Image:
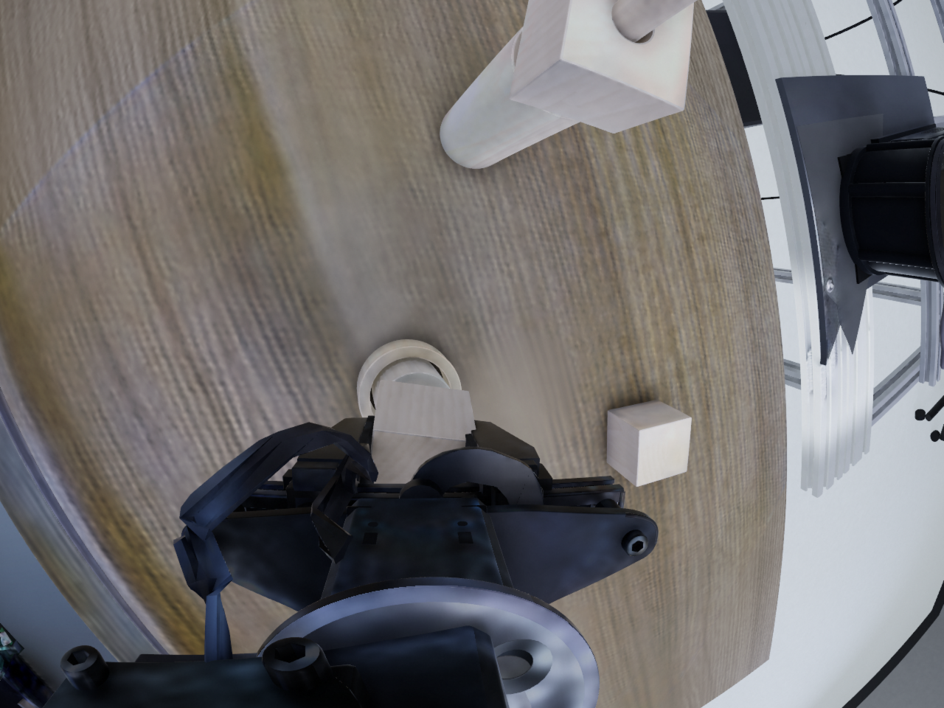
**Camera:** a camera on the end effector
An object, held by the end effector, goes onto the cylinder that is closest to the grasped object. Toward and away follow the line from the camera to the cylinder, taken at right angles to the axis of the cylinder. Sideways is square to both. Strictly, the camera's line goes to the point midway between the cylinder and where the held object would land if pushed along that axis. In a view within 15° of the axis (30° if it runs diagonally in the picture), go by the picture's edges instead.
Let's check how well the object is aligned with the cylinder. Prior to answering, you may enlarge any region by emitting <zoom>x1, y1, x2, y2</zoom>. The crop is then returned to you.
<zoom>330, 310, 480, 460</zoom>
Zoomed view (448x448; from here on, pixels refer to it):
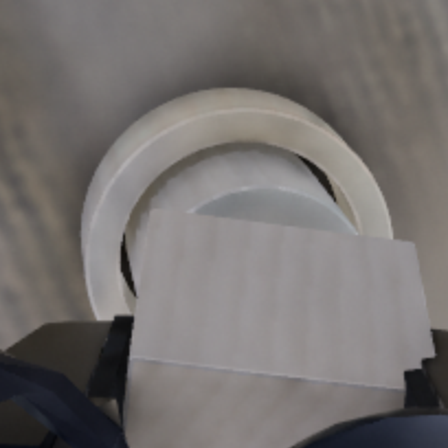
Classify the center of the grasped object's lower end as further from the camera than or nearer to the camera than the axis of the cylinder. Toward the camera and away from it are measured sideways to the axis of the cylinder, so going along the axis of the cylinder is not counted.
nearer
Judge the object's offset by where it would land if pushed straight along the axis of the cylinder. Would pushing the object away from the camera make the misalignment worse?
No
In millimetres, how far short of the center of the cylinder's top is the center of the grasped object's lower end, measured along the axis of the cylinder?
12.9 mm
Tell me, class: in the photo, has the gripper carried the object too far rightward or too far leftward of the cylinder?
It has carried it too far leftward.
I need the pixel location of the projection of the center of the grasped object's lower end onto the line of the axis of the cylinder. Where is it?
[277, 337]
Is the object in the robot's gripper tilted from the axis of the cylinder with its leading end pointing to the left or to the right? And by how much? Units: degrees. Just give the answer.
13.0° right
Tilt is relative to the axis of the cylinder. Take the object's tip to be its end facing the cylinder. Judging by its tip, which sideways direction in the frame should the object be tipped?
Left
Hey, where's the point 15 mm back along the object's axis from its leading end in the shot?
[265, 412]
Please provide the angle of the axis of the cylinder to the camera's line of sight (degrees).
20.8
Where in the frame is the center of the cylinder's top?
[260, 300]
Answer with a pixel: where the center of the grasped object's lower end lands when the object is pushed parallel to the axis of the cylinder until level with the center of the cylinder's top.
[248, 299]
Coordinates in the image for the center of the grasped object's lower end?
[264, 335]
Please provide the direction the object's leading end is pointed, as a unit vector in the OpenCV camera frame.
[-0.10, -0.42, 0.90]
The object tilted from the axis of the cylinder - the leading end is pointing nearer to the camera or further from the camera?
nearer
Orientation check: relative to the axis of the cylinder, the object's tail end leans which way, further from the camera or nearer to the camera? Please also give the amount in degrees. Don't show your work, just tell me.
8.2° further
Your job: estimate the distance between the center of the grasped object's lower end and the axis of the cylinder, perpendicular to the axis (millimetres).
1.5
